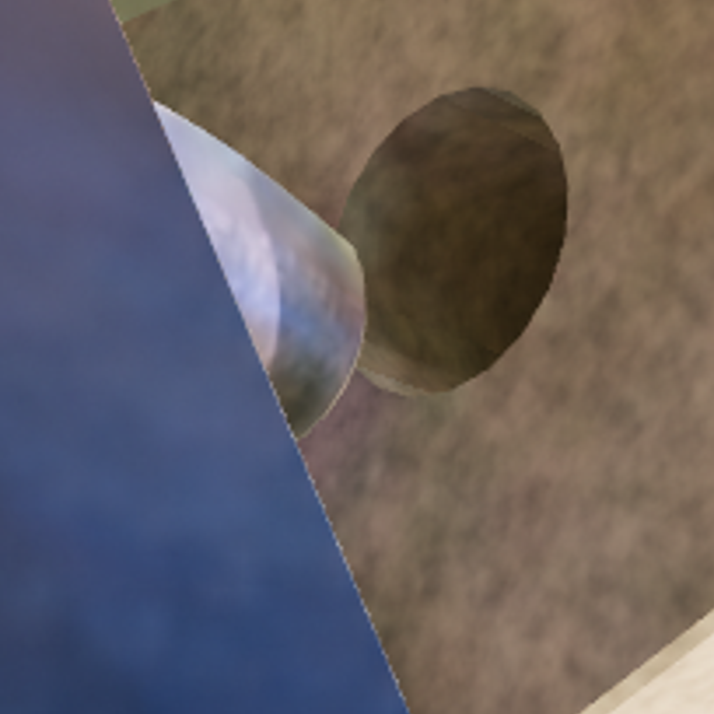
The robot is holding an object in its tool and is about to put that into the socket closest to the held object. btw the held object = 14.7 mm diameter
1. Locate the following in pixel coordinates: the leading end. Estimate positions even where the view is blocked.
[293, 353]

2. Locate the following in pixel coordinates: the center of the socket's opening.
[444, 239]

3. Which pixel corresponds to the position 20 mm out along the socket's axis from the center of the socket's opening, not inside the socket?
[134, 106]

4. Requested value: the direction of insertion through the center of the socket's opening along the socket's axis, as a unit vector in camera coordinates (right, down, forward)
[0.69, 0.33, 0.65]

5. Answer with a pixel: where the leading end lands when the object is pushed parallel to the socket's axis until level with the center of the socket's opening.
[323, 364]

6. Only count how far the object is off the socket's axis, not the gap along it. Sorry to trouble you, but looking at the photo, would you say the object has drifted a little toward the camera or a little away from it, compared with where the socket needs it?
away

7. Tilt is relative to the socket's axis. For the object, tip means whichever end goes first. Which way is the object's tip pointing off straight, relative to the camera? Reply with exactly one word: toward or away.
toward

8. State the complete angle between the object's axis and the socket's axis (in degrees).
7 degrees
